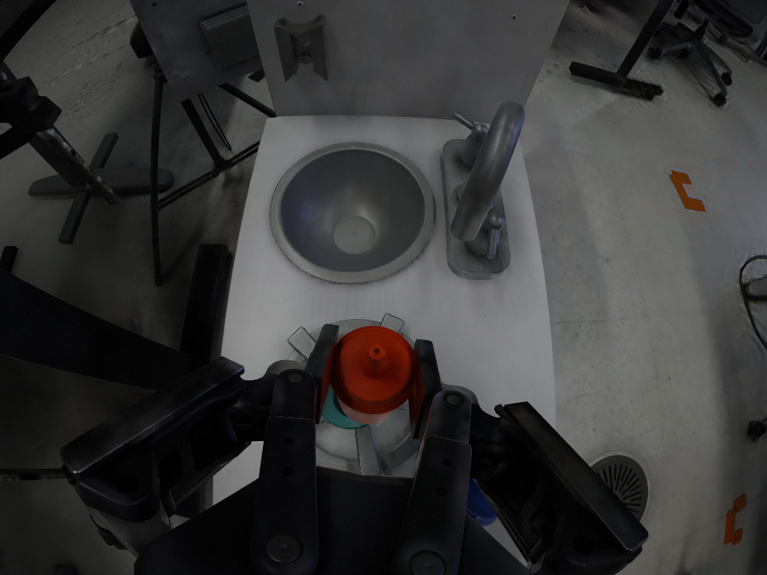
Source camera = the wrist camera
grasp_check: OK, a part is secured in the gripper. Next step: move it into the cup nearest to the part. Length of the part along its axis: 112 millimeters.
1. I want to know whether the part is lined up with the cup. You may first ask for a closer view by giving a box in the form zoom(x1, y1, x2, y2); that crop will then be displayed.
zoom(290, 300, 460, 470)
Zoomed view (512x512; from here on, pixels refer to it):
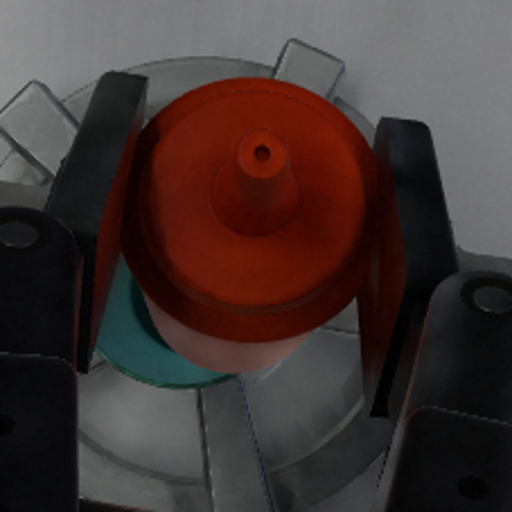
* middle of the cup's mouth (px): [181, 273]
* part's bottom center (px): [233, 287]
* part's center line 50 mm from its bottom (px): [242, 248]
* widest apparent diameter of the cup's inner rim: 223 px
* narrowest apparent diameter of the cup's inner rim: 218 px
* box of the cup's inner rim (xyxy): [70, 164, 293, 384]
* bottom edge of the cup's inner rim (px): [180, 384]
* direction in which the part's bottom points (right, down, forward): [-0.07, 0.40, 0.92]
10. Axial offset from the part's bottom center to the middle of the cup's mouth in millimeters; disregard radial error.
Can't tell exactly from nearly end-on: probably 0 to 22 mm. A look from the side would settle it.
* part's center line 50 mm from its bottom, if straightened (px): [229, 269]
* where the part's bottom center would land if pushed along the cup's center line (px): [233, 289]
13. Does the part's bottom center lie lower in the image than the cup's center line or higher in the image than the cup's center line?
lower
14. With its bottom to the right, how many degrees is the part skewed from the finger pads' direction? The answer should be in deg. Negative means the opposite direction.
1.2
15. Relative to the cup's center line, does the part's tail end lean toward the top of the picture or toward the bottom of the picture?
up
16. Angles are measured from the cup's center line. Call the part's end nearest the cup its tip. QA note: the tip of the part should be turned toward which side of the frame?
Right
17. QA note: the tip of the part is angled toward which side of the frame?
Left
